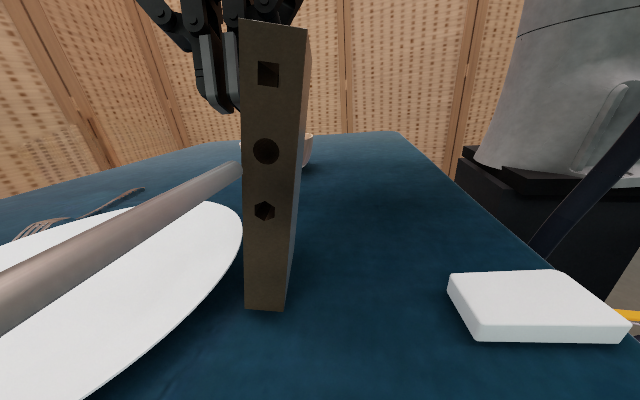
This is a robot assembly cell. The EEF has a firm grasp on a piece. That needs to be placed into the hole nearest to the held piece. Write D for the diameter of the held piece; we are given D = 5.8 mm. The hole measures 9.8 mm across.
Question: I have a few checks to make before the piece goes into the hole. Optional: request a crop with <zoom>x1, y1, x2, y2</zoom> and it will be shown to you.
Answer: <zoom>170, 90, 310, 230</zoom>
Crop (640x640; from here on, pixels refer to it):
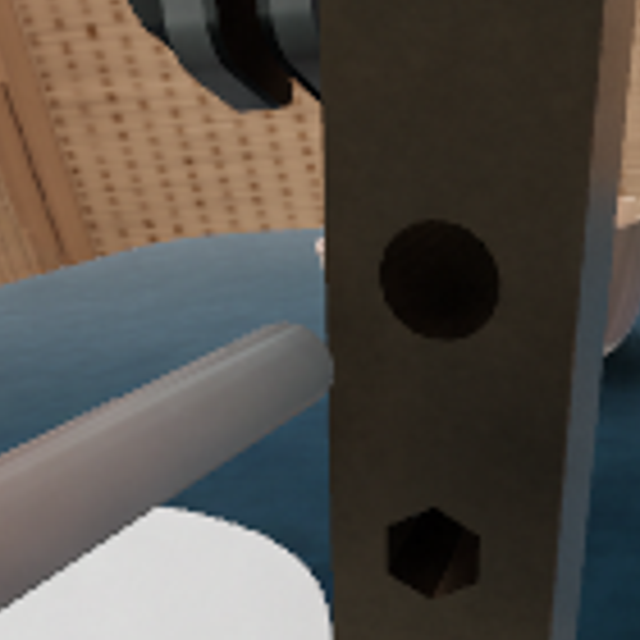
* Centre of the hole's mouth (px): (440, 281)
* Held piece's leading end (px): (298, 360)
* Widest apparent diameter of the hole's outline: 126 px
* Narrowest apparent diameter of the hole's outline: 113 px
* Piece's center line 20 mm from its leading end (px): (110, 468)
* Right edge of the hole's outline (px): (500, 281)
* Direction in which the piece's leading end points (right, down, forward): [0.12, -0.41, 0.90]
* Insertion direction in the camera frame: [0.00, -0.41, 0.91]
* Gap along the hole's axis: 14.1 mm
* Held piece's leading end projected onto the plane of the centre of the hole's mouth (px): (358, 313)
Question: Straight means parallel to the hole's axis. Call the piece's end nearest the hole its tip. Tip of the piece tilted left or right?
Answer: Right
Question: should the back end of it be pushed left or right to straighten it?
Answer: right
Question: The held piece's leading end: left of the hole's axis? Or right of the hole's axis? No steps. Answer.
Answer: Left
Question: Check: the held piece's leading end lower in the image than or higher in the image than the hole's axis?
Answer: Lower
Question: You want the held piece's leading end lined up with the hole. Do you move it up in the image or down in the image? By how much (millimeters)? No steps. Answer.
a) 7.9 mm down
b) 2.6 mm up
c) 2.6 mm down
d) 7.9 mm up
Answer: b
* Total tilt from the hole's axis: 7°
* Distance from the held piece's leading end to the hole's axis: 7.5 mm
